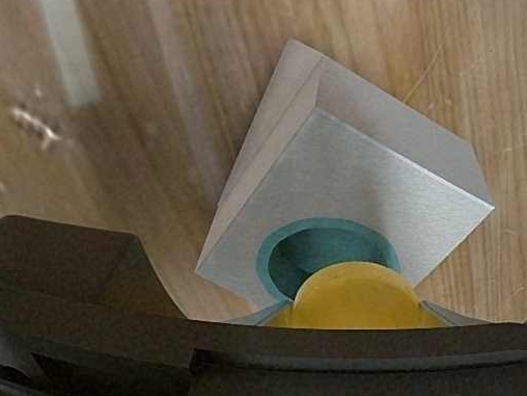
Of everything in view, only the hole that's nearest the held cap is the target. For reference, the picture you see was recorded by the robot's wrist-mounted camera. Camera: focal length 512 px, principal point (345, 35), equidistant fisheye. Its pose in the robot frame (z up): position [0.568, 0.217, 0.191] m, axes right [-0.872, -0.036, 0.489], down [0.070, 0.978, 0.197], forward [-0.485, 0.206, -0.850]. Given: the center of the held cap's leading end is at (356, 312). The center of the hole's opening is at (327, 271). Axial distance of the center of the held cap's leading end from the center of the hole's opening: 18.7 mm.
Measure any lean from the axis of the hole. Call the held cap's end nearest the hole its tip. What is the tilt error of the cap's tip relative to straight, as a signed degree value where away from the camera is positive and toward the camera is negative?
+12.9°

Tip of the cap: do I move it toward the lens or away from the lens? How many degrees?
Toward the lens, 12.9°

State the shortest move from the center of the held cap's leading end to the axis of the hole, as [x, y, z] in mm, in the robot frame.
[8.7, -0.1, -5.0]

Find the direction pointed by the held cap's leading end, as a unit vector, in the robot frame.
[-0.50, 0.11, -0.86]

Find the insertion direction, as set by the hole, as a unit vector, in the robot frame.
[-0.50, -0.12, -0.86]

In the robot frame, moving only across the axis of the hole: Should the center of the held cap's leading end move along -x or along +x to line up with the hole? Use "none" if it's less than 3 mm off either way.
+x
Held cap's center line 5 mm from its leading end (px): (356, 321)
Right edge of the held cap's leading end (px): (418, 312)
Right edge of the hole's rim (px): (388, 273)
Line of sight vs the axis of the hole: 45.2°
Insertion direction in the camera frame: [0.02, -0.32, 0.95]
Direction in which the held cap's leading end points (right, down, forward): [0.02, -0.10, 0.99]
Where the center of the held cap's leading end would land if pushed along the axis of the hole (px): (356, 273)
